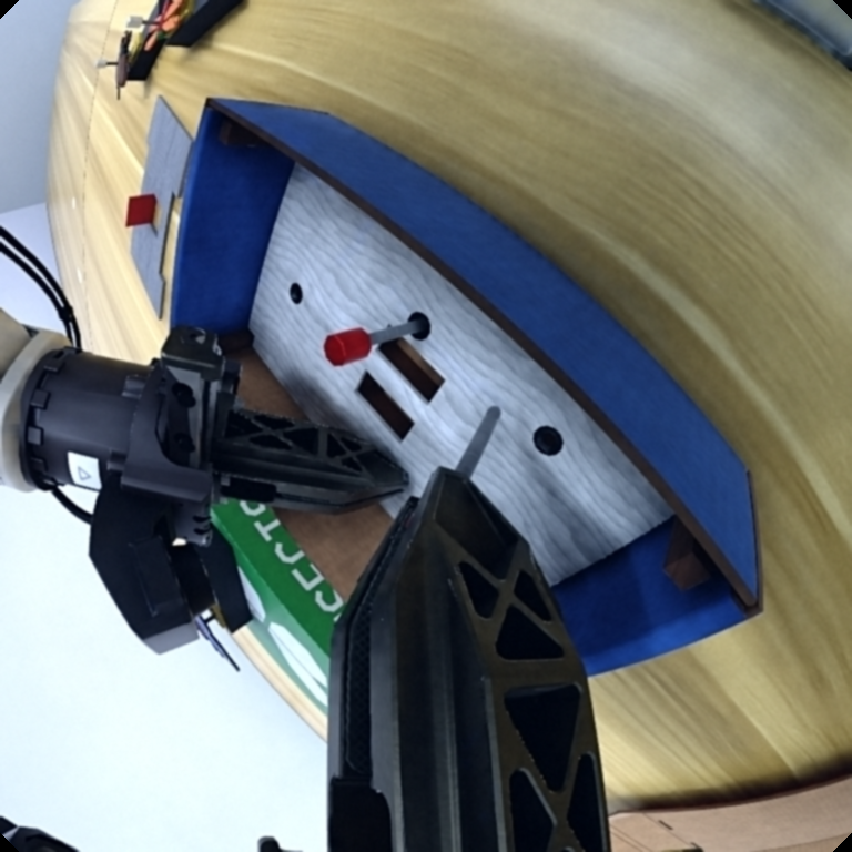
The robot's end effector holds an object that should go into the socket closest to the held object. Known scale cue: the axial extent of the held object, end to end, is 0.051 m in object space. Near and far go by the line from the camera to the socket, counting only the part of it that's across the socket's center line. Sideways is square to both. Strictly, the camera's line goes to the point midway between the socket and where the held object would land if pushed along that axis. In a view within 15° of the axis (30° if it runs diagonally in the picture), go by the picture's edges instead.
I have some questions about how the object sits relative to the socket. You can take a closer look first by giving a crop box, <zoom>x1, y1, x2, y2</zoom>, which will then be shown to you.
<zoom>420, 310, 590, 480</zoom>
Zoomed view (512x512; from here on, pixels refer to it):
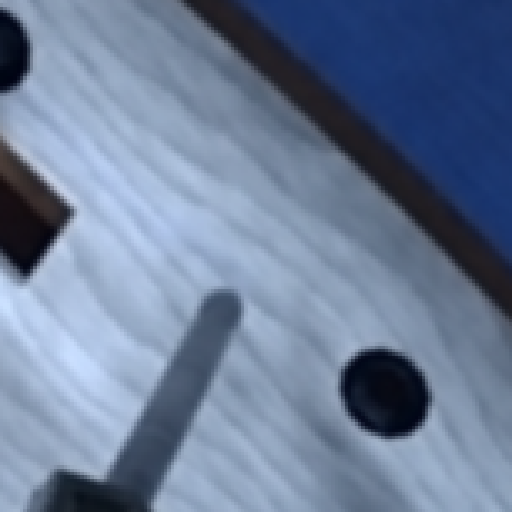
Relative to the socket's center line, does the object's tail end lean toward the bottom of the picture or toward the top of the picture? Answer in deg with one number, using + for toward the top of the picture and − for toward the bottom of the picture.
-15
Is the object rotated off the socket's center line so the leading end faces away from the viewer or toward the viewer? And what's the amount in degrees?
away, 5 degrees
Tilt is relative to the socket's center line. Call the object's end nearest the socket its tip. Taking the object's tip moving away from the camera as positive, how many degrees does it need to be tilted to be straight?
-5°
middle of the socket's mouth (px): x=384, y=393
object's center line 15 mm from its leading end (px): x=188, y=377
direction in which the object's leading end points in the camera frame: [0.37, -0.49, 0.79]
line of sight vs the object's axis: 30 degrees
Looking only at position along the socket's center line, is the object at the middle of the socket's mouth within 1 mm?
no
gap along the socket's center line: 14.4 mm
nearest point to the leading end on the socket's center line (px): x=329, y=453
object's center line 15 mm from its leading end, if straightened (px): x=145, y=353
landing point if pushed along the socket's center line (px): x=294, y=249
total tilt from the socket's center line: 15 degrees
